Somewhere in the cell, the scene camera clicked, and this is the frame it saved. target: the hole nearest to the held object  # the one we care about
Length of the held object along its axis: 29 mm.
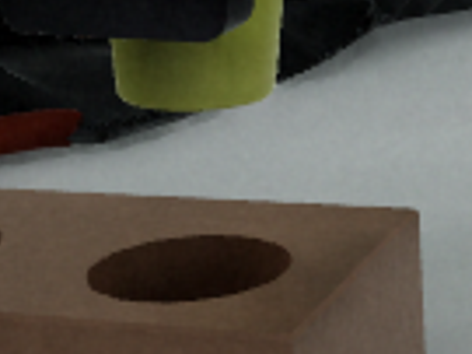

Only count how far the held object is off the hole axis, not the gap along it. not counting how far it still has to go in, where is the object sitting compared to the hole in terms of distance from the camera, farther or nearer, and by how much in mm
farther, 4.5 mm
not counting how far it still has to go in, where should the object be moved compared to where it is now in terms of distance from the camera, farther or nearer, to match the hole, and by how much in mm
nearer, 4.5 mm
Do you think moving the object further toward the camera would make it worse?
No
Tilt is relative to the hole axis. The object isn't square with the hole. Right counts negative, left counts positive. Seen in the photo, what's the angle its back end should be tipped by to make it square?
3.2°
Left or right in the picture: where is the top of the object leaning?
Right
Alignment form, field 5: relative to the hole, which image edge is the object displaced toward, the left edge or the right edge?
Right edge
